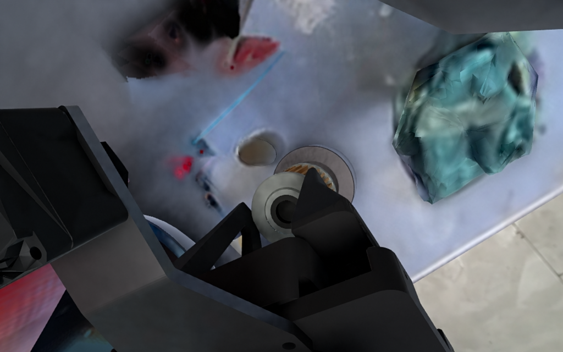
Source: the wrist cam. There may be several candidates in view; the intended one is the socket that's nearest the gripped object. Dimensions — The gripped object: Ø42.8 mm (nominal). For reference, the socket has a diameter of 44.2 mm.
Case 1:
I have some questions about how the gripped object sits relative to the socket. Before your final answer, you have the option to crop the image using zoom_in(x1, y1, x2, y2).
zoom_in(270, 120, 400, 250)
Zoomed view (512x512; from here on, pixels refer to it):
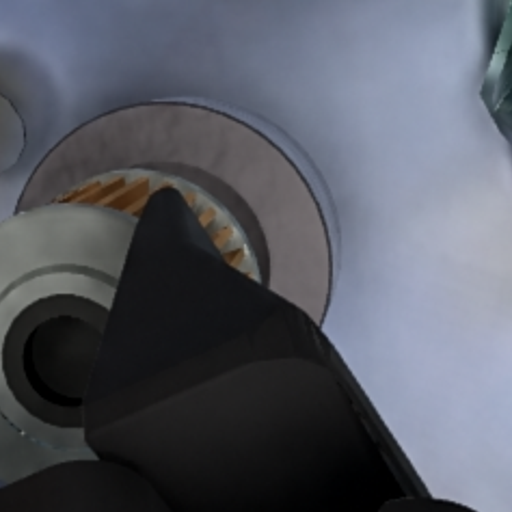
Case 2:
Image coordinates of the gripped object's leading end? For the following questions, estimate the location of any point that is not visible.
x=137, y=291
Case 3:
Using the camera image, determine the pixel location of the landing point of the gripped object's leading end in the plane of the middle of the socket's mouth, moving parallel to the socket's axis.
x=183, y=253
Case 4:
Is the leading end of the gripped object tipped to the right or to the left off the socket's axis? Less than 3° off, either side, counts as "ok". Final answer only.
ok
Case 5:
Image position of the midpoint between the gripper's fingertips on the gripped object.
x=44, y=290
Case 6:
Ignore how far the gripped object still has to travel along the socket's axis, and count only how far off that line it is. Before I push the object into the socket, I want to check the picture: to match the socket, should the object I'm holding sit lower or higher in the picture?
lower
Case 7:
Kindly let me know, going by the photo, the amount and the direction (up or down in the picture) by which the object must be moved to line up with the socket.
Down, 3.0 mm
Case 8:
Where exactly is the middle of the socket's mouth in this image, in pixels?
x=163, y=267
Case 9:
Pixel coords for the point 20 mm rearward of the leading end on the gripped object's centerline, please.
x=113, y=316
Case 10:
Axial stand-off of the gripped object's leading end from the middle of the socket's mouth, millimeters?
Can't tell exactly when looking along the axis: probably 35 to 63 mm. A look from the side would settle it.
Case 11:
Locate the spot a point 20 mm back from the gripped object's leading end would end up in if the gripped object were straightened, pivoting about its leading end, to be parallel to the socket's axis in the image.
x=111, y=313
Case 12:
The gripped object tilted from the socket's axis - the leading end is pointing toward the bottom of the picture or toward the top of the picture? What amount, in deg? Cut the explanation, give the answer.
1° up
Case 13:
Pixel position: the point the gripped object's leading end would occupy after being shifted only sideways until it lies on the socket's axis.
x=114, y=307
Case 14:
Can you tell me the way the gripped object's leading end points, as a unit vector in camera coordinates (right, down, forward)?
[0.26, -0.14, 0.95]
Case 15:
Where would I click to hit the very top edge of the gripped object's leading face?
x=137, y=168
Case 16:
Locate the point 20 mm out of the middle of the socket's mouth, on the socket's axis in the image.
x=144, y=283
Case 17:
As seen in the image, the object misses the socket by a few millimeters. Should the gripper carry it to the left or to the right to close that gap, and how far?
To the left, 4.0 mm
